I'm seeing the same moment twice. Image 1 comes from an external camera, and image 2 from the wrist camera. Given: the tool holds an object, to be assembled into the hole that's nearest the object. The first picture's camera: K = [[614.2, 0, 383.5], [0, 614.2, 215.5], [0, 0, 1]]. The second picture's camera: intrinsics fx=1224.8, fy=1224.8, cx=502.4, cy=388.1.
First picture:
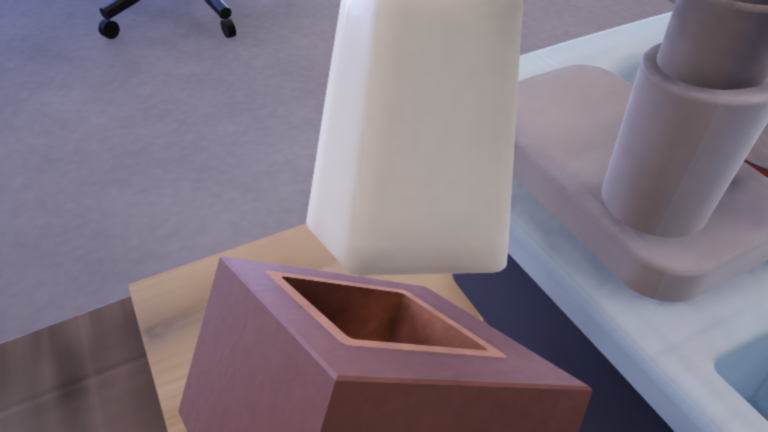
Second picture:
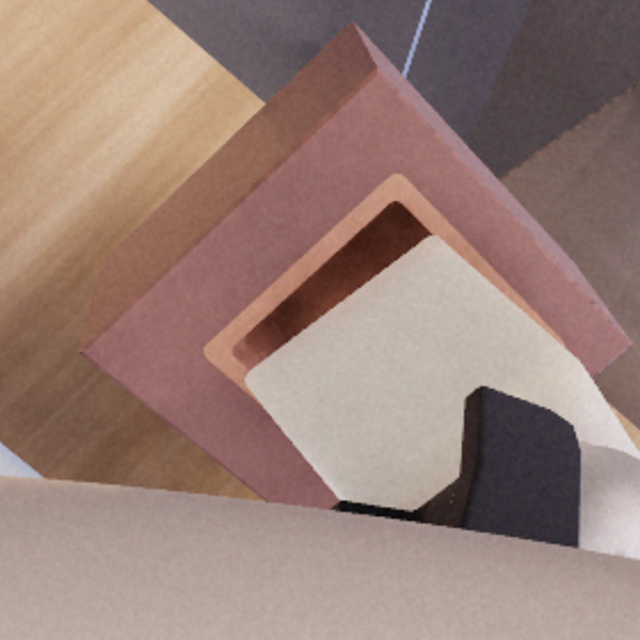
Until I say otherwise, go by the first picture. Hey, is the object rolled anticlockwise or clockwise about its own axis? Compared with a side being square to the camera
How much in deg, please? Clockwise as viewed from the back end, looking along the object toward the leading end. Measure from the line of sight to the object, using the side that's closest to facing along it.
anticlockwise, 24°
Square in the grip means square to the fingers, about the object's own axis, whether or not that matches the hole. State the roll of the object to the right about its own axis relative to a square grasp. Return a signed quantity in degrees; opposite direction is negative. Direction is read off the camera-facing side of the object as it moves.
-18
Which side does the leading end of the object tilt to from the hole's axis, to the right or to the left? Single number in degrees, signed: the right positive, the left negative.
10
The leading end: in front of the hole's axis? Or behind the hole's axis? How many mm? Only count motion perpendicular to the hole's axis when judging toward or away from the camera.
0 mm
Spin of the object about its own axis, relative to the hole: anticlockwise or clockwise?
clockwise
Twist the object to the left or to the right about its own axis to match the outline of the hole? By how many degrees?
right, 10°
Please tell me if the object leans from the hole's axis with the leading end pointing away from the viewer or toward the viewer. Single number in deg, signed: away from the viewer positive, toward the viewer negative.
7
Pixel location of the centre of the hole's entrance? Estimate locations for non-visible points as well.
[381, 311]
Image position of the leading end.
[399, 251]
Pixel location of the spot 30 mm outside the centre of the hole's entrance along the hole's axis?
[419, 187]
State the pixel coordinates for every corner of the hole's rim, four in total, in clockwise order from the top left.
[279, 275], [402, 292], [490, 350], [350, 339]
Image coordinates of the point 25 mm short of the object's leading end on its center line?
[411, 141]
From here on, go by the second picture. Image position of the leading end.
[402, 389]
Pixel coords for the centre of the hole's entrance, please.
[389, 349]
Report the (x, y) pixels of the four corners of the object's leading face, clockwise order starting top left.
[239, 374], [430, 229], [548, 402], [375, 539]
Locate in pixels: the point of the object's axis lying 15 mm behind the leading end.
[431, 419]
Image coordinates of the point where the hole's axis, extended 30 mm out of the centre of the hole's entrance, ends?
[414, 434]
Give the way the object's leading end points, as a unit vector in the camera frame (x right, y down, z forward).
[-0.35, -0.28, 0.89]
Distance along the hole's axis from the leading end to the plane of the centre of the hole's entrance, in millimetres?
15 mm
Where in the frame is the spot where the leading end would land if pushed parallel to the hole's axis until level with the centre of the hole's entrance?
[390, 350]
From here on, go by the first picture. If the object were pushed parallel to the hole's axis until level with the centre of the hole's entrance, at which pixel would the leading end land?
[380, 311]
